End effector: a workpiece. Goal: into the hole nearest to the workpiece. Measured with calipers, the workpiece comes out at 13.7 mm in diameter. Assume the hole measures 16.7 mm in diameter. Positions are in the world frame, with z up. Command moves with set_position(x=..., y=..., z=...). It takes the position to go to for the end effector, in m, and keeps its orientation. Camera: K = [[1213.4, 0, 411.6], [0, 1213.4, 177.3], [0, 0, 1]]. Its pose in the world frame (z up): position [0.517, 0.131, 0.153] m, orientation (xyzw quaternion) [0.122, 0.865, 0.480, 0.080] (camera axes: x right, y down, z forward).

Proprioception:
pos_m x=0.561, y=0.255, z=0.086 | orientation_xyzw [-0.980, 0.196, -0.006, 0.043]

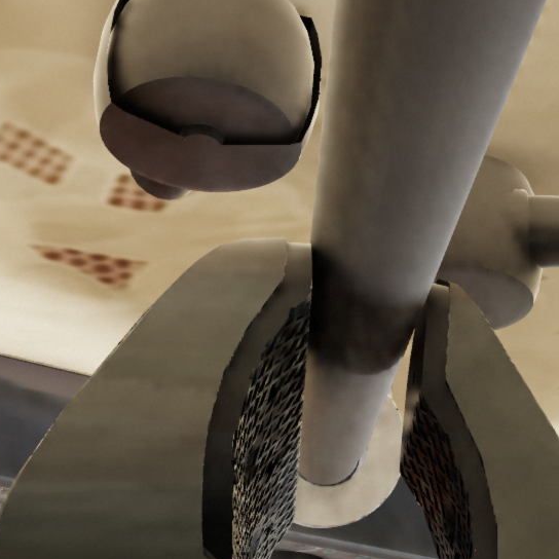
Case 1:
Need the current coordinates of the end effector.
x=0.561, y=0.255, z=0.086

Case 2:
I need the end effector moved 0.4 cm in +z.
set_position(x=0.561, y=0.255, z=0.090)
